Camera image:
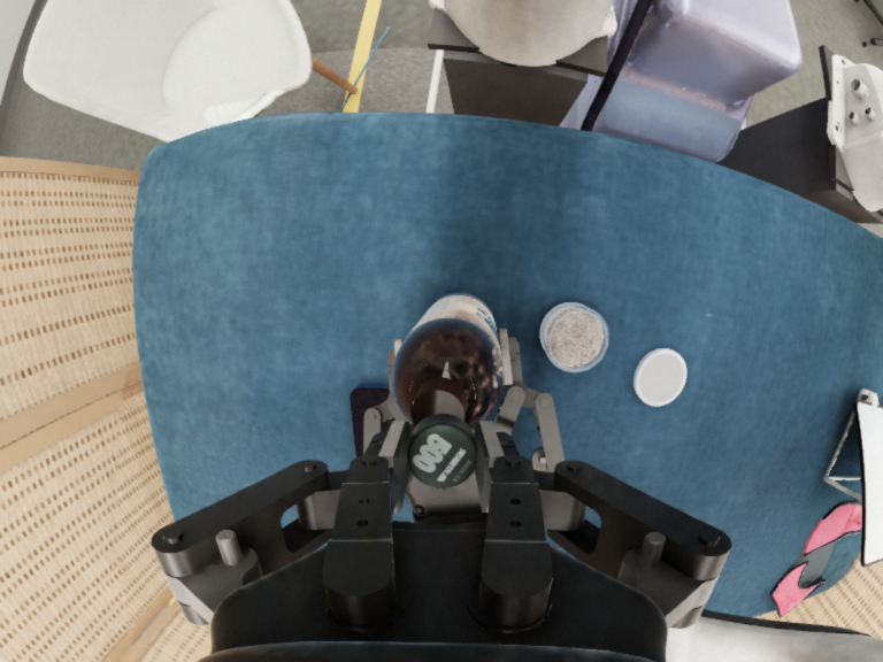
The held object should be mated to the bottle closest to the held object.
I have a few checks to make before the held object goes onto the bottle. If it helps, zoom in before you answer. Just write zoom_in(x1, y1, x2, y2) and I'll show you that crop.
zoom_in(340, 340, 510, 510)
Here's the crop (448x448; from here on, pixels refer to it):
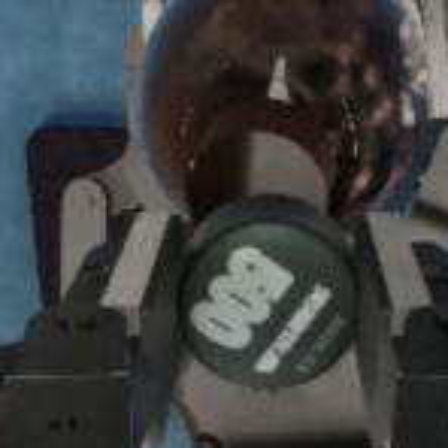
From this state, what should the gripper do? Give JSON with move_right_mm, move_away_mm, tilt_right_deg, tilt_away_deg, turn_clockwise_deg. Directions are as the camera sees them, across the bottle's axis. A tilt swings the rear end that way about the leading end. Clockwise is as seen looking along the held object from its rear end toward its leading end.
{"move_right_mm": -5.0, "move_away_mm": -8.8, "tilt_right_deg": -3, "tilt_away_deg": 10, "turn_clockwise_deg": 0}
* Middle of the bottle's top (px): (255, 197)
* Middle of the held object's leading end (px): (269, 274)
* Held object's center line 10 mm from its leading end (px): (268, 296)
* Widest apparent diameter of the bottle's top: 143 px
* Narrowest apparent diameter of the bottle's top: 128 px
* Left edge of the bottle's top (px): (185, 181)
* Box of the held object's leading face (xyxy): [184, 193, 354, 351]
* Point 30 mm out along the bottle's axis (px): (232, 285)
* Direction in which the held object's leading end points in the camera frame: [0.01, -0.05, 1.00]
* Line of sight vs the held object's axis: 20 degrees
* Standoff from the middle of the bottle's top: 9.1 mm
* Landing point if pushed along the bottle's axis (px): (274, 249)
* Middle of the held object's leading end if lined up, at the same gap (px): (249, 221)
